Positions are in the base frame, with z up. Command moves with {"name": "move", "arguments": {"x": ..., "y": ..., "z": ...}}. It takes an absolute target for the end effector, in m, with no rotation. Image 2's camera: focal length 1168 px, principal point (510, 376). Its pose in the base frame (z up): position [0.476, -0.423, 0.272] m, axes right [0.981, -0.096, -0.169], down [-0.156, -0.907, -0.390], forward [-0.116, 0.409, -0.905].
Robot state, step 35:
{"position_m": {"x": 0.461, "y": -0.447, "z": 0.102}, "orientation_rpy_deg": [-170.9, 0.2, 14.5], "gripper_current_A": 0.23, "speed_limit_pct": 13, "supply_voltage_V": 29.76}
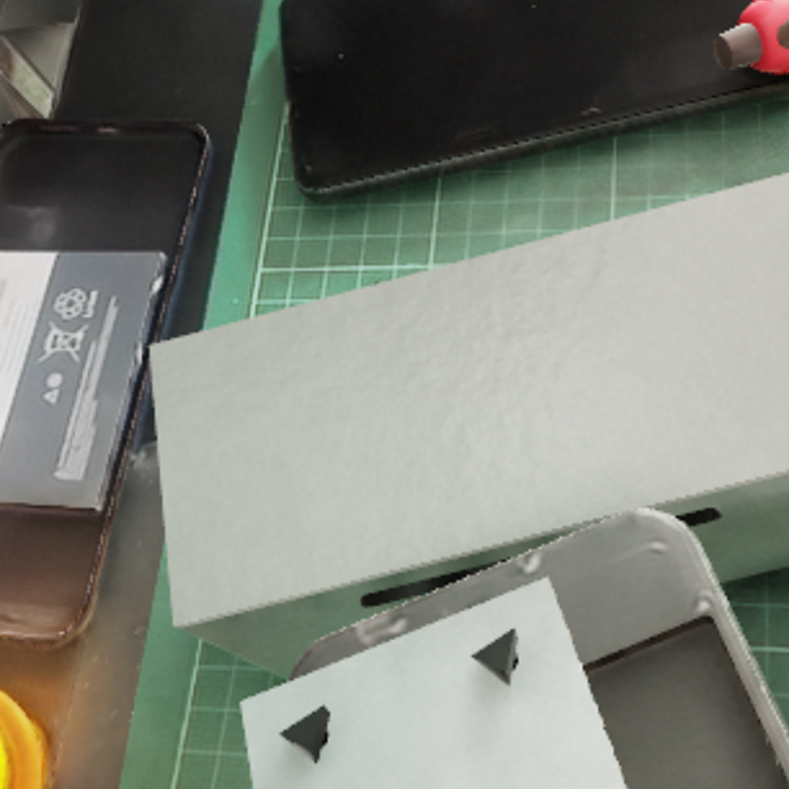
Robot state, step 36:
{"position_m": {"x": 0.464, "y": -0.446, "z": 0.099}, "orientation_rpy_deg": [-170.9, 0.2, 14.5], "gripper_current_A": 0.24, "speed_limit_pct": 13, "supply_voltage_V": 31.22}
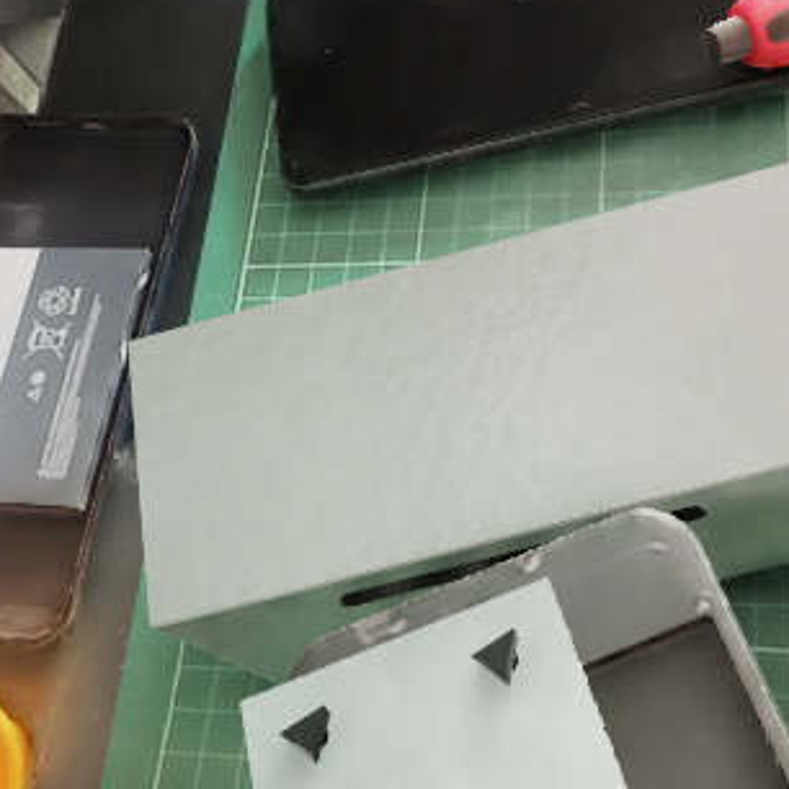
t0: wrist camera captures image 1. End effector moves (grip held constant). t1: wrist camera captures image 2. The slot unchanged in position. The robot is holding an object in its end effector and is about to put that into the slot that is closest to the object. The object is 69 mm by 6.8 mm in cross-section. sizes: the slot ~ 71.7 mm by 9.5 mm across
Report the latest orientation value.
[-170.9, 0.2, 14.5]

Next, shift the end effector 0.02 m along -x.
{"name": "move", "arguments": {"x": 0.444, "y": -0.446, "z": 0.099}}
